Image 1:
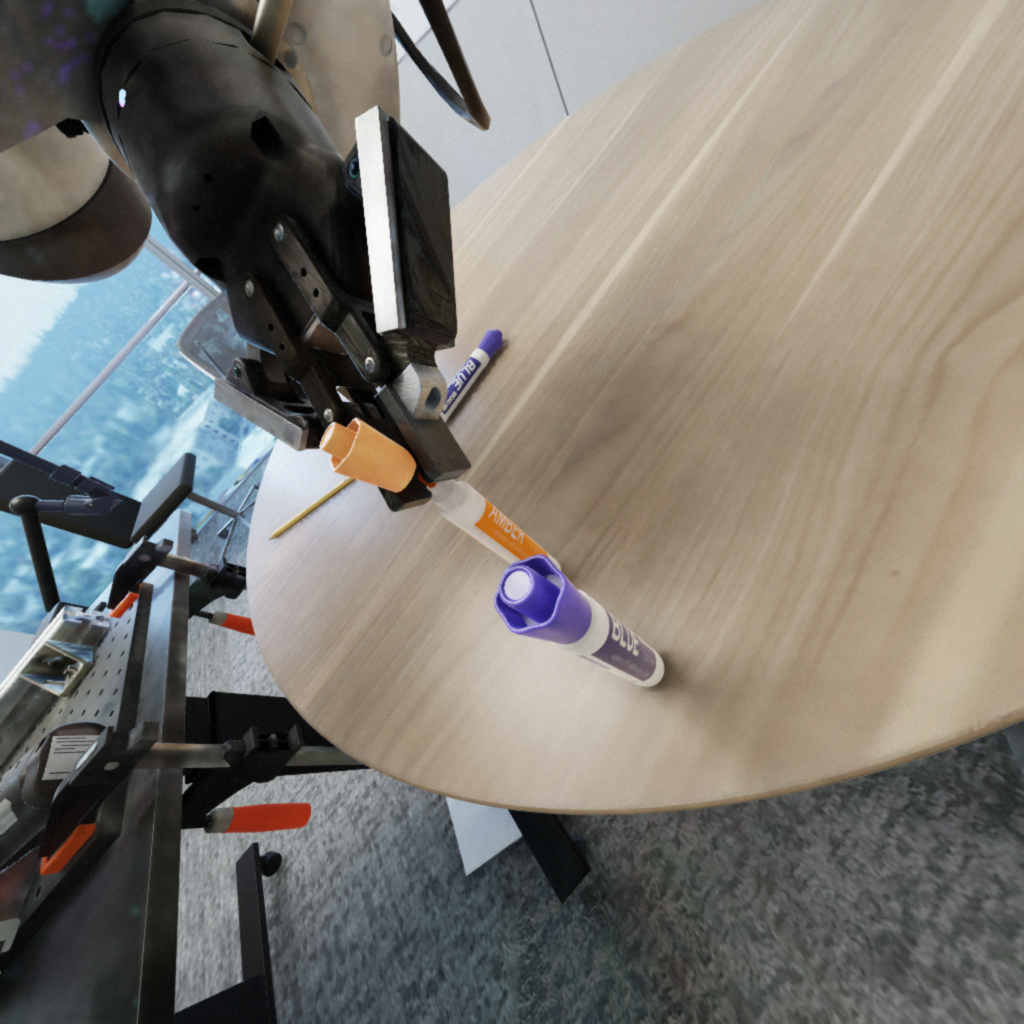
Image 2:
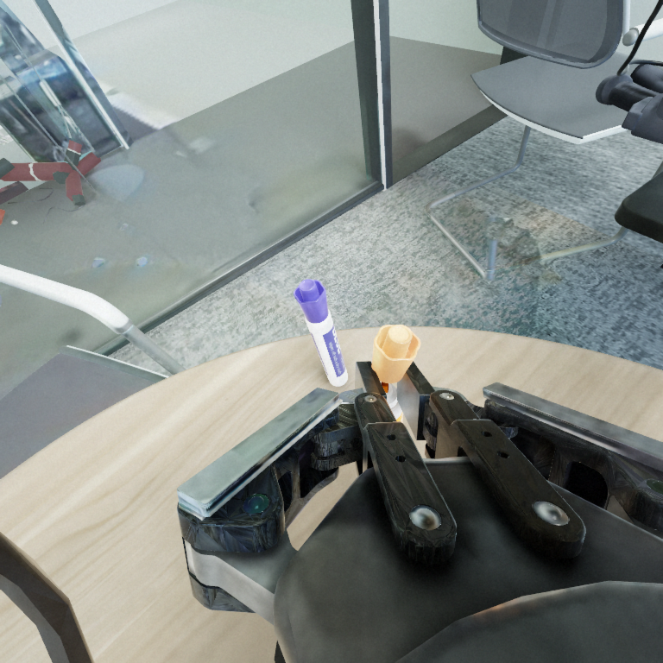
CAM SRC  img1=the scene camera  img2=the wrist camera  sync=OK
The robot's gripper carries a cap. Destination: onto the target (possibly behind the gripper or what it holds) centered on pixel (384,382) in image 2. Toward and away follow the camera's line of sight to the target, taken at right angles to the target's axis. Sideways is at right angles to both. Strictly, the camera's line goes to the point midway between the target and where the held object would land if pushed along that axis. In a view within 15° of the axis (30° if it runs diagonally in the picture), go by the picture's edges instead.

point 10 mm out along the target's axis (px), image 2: (383, 372)
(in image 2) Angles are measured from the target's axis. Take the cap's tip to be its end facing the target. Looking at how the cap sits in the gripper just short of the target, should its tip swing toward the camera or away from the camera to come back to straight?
Its tip should swing 2° away from the camera.
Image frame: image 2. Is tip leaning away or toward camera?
toward
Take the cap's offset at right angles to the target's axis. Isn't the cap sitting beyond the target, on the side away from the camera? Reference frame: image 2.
Yes
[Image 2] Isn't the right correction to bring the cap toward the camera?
Yes
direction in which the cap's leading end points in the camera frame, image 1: [0.67, 0.35, 0.65]
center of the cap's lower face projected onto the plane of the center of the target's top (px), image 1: (416, 482)
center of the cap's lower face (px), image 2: (387, 369)
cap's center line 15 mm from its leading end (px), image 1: (366, 454)
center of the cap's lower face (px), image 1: (404, 472)
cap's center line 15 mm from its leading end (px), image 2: (393, 351)
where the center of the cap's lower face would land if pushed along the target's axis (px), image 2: (388, 375)
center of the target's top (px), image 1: (421, 472)
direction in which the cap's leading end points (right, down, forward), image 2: [-0.04, 0.60, 0.80]
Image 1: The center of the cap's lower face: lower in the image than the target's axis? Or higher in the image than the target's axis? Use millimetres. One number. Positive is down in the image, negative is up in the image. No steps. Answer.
+4
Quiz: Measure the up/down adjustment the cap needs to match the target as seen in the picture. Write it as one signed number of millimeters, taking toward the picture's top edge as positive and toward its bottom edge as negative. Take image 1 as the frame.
+4 mm
